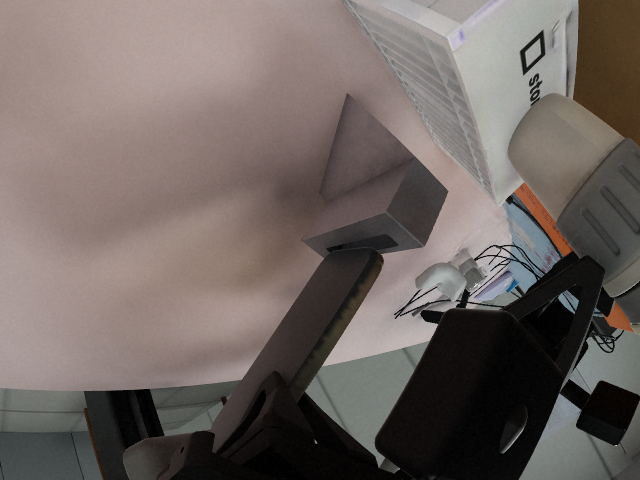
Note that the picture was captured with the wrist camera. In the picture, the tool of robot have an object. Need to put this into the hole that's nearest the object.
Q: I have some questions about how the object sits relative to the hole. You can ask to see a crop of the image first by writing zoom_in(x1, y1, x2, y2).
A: zoom_in(240, 170, 470, 400)
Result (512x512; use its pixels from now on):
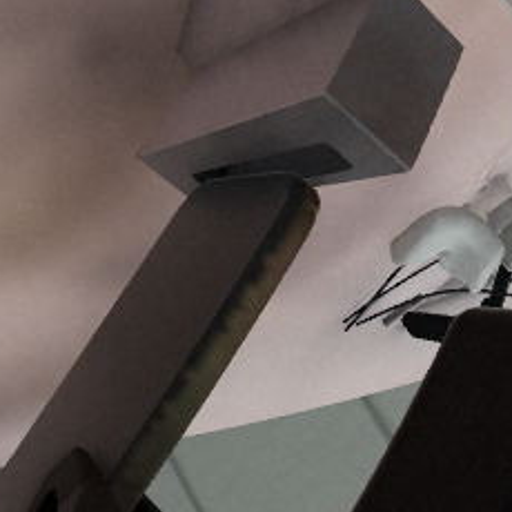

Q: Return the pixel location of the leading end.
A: [257, 182]

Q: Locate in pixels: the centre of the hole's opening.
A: [261, 172]

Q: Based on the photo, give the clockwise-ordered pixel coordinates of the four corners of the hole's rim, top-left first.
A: [189, 174], [325, 141], [356, 168], [214, 194]

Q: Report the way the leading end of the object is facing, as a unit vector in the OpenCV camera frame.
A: [0.54, -0.80, 0.27]

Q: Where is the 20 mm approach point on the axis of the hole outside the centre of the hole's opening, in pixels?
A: [229, 227]

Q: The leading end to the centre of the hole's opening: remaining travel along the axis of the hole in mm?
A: 3.1 mm

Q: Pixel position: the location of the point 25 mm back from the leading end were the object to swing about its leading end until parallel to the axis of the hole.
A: [217, 252]

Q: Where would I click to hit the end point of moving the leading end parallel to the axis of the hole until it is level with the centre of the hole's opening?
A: [262, 173]

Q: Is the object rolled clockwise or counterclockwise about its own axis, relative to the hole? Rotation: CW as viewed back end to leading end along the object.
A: Counterclockwise

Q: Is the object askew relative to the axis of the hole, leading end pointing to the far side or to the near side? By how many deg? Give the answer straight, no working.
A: 5 degrees to the near side

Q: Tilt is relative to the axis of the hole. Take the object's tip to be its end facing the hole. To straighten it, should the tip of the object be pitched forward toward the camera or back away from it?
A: The tip should be pitched back away from the camera.

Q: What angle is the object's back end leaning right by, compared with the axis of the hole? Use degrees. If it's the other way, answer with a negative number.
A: -2

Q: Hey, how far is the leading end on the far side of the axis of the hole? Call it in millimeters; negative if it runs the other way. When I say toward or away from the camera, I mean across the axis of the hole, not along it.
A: 0.6

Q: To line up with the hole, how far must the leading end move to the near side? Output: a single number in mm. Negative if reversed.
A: 0.6

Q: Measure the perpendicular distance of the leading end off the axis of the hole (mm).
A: 0.7
